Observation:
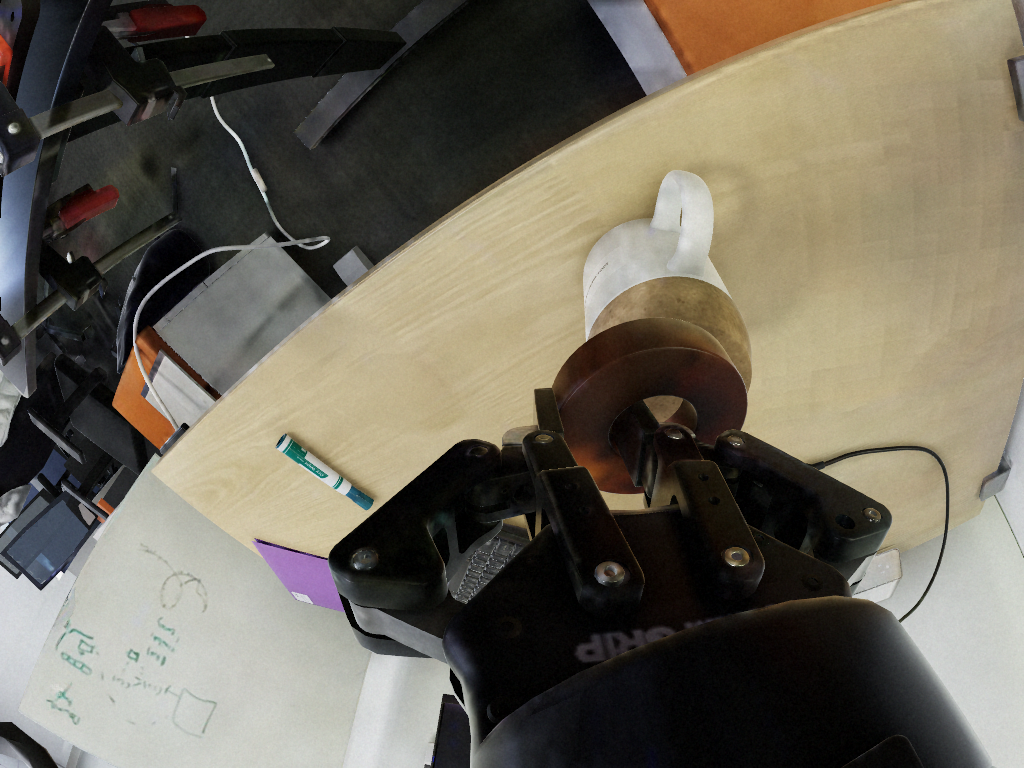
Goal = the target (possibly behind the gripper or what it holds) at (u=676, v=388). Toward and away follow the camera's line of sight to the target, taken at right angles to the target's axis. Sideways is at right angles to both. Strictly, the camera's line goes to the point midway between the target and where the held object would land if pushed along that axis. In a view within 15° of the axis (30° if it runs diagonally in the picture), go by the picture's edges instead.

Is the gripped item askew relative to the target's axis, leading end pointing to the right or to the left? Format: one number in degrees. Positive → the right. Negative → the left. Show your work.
Leading end at (642, 398)
10 mm back along its center line: (648, 415)
If it were straight, that would be at (645, 415)
The difference has a component of 3.4 px to the right
At about 2.59 px/mm, that's 3.4 / 2.59 = 1.3 mm
Its tail end leans asin(1.3 / 10) = 7° that way, so its leading end points to the left
Answer: -7

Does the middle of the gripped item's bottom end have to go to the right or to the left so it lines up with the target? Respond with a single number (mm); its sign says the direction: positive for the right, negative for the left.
15.4

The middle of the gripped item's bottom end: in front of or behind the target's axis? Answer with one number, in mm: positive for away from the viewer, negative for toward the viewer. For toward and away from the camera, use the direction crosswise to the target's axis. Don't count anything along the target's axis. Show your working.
Leading end at (642, 398), target at (676, 388)
Gap along the axis ≈ 28.1 mm
Pushed straight on, it lands at (636, 356)
Its miss has a component of 40.0 px toward the viewer
Scale that way ≈ 1.68 px/mm
Offset = 40.0 / 1.68 = 23.8 mm
Answer: -23.8
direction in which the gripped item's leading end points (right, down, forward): [-0.01, -0.63, 0.78]
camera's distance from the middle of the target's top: 21.9 cm
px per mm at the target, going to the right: 2.1
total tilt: 8°
